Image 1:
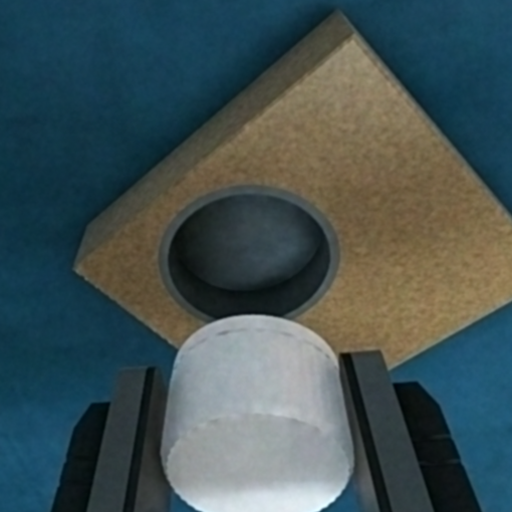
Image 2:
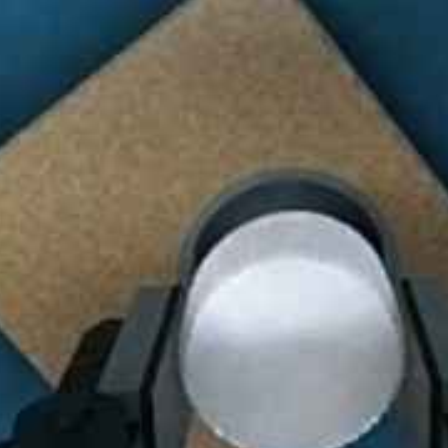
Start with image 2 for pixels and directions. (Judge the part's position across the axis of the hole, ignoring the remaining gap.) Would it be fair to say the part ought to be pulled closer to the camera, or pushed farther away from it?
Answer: pushed
